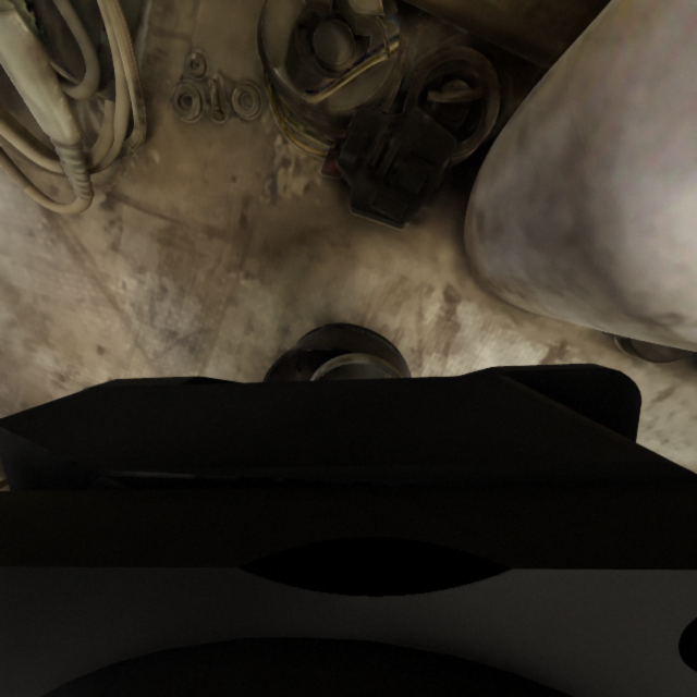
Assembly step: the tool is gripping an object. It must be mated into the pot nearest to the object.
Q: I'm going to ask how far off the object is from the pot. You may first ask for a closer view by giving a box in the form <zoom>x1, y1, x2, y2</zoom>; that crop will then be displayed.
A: <zoom>210, 220, 540, 550</zoom>
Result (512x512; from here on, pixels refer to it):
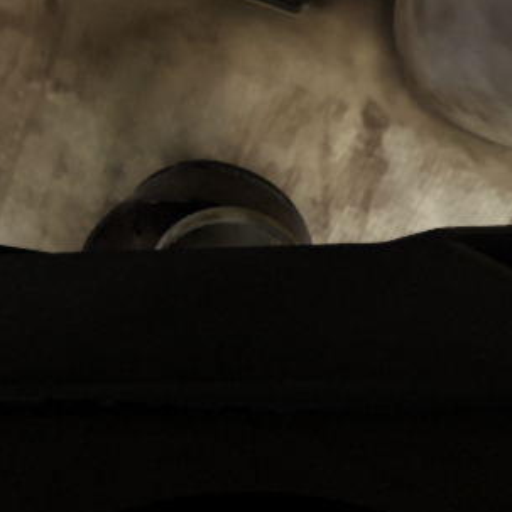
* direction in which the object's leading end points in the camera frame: [0.06, -0.39, 0.92]
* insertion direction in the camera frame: [0.04, -0.24, 0.97]
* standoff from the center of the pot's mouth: 4.6 mm
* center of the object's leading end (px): (227, 278)

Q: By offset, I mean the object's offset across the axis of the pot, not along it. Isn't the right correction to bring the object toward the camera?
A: No

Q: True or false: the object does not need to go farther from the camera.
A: False
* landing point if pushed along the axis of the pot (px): (227, 271)
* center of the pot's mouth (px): (187, 314)

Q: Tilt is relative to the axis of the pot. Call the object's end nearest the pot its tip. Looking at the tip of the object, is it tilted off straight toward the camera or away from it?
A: Toward

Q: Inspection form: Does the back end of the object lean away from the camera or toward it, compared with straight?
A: The back end leans 10° away from the camera.
